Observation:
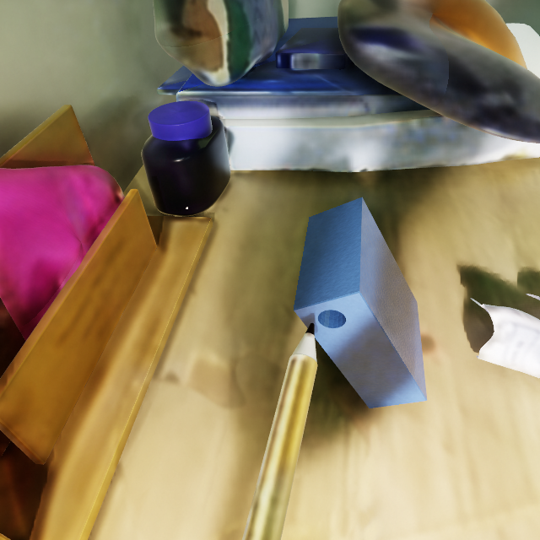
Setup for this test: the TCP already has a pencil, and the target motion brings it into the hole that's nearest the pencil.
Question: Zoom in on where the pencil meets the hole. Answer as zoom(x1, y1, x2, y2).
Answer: zoom(230, 260, 370, 400)
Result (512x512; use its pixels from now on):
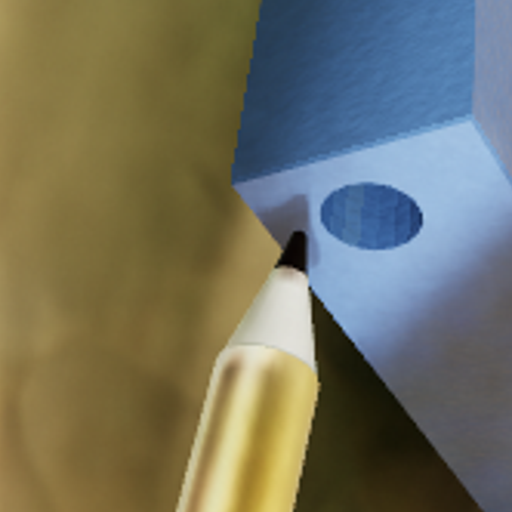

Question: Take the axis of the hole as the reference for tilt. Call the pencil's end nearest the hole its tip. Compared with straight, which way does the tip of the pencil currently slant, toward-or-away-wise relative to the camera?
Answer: Toward the camera

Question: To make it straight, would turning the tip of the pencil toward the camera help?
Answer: No

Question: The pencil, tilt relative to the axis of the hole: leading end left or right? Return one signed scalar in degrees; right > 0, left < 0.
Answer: 5

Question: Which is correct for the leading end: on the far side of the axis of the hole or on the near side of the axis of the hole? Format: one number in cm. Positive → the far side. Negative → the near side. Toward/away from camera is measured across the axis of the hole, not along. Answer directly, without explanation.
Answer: -0.50

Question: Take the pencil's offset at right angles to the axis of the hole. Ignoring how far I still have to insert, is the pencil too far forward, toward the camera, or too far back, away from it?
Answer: It's too far forward.

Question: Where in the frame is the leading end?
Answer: (300, 230)

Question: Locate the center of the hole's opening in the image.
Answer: (371, 217)

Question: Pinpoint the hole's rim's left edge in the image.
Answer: (319, 211)

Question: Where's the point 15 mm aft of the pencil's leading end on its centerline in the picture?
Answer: (265, 379)

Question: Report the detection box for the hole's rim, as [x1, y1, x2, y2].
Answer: [319, 183, 423, 249]

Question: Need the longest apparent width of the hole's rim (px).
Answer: 105

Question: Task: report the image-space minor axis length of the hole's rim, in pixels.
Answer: 66

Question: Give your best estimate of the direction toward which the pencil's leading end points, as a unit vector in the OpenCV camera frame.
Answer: [0.25, -0.73, 0.64]

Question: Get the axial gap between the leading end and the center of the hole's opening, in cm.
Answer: 0.67

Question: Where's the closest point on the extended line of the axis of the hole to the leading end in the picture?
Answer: (366, 274)

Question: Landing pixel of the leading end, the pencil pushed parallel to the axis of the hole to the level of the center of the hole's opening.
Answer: (307, 173)

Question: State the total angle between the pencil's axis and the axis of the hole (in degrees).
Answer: 7
